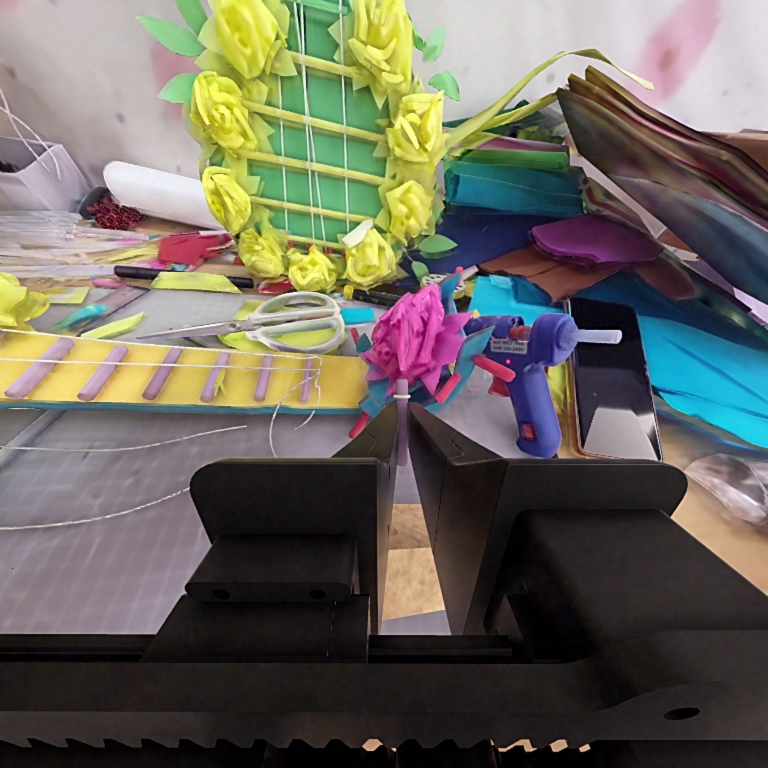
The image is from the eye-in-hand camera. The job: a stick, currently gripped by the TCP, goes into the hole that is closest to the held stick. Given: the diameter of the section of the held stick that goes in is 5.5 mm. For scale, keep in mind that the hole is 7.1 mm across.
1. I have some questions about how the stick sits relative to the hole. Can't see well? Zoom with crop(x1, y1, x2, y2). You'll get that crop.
crop(340, 390, 520, 570)
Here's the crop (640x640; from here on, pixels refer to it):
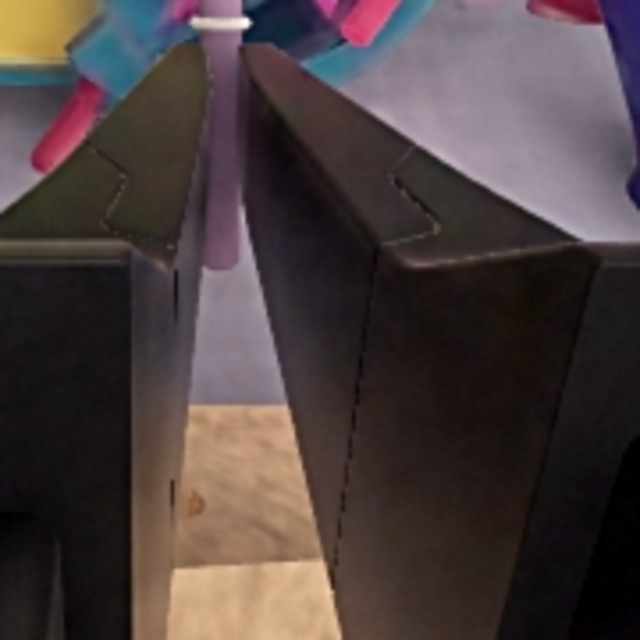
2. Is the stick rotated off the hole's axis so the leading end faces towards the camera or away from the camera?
Away
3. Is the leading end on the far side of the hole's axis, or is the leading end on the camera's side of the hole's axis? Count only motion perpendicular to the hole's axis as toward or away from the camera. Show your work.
Leading end at (218, 265), hole at (176, 498)
Gap along the axis ≈ 27.3 mm
Pushed straight in, it lands at (178, 472)
Its miss has a component of 26.1 px away from the camera
Scale that way ≈ 4.39 px/mm
Offset = 26.1 / 4.39 = 5.9 mm
Answer: Far side
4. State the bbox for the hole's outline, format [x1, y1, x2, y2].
[148, 481, 205, 517]
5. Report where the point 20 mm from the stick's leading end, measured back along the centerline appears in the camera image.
(219, 114)
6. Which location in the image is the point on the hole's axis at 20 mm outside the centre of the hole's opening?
(207, 338)
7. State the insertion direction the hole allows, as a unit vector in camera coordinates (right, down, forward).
[-0.20, 0.98, -0.03]
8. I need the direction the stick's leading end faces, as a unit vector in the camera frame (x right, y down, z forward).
[0.00, 1.00, 0.02]
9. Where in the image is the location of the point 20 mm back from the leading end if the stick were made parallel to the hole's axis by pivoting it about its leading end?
(247, 115)
